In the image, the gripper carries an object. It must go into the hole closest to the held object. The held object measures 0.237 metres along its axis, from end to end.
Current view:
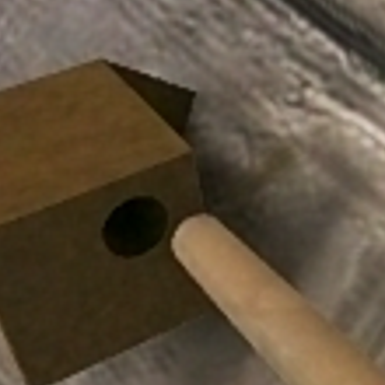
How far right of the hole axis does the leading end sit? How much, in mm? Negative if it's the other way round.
8
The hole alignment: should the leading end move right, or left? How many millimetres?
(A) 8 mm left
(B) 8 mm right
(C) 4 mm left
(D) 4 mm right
A
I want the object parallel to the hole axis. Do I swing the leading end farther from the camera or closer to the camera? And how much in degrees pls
closer, 7°
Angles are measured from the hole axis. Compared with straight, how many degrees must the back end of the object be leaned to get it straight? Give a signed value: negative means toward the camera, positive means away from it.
+7°
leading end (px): [196, 237]
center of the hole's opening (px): [136, 227]
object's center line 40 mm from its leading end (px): [288, 333]
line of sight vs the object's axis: 37°
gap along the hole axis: 14 mm
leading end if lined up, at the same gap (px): [167, 262]
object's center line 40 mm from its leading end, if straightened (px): [298, 347]
